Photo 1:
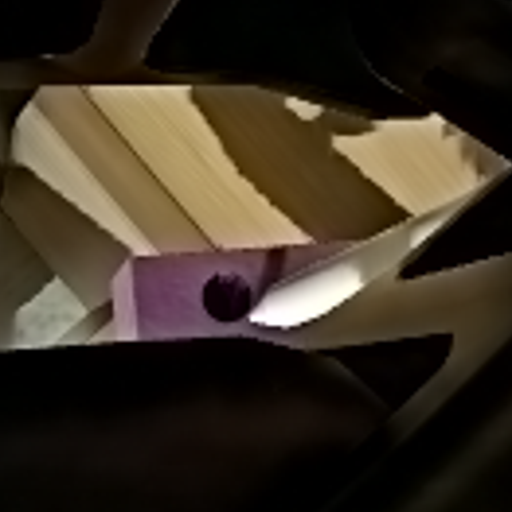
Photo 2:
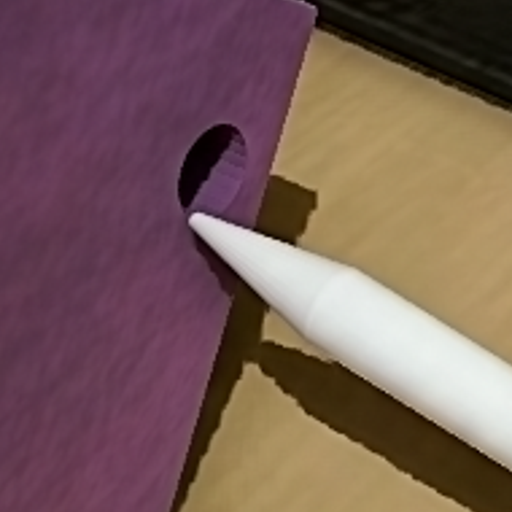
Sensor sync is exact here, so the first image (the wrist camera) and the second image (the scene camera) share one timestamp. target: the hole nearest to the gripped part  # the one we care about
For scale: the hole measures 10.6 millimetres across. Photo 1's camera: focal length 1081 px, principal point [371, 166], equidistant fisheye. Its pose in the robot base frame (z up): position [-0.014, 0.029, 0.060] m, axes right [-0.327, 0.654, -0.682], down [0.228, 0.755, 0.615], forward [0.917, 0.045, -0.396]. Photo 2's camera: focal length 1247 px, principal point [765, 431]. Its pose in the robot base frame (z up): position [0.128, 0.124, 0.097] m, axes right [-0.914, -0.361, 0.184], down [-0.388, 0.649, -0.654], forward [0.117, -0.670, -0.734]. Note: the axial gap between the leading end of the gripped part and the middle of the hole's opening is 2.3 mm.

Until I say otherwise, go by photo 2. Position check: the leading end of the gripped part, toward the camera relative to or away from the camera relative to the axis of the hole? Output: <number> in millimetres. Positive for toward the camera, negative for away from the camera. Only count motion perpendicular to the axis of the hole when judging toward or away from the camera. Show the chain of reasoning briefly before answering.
Photo 2: leading end at [192, 217], hole at [213, 173]
Photo 1: leading end at [251, 317], hole at [227, 297]
Let g be the gap along the axis, d the offset away from photo 2's camera, and s the offset downward in photo 2
s ≈ 5.1 mm
In photo 2 it looks -0.3 mm out along the axis: 0.84 g + 0.54 d - 0.01 s = -0.3
In photo 1 it looks 6.2 mm across the axis (down is positive): -0.82 d + 0.58 s = 6.2
Solving: g = 2.2 mm, d = -4.0 mm
Answer: 4.0
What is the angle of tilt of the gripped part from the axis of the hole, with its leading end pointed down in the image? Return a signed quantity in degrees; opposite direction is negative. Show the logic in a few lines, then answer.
Leading end at [192, 217]
30 mm back along its center line: [442, 374]
If it were straight, that would be at [456, 330]
The difference has a component of 46.7 px down in the image
At about 10.11 px/mm, that's 46.7 / 10.11 = 4.6 mm
Its tail end leans asin(4.6 / 30) = 9° that way, so its leading end points up in the image
Answer: -9
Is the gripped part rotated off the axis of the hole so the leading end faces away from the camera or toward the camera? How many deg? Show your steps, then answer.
If it were straight, the gripped part would be seen about 57° from end-on
It's seen about 63° from end-on
Its tail end leans 63 - 57 = 6° away from the camera, so its leading end points toward the camera
Answer: toward, 6 degrees
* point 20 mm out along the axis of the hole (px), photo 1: [248, 285]
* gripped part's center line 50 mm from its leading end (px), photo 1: [365, 270]
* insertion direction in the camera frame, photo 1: [-0.33, 0.23, 0.92]
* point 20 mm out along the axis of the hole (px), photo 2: [382, 244]
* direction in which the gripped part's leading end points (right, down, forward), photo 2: [-0.85, -0.53, 0.03]
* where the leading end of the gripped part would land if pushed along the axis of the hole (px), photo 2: [172, 209]
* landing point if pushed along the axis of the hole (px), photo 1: [249, 318]
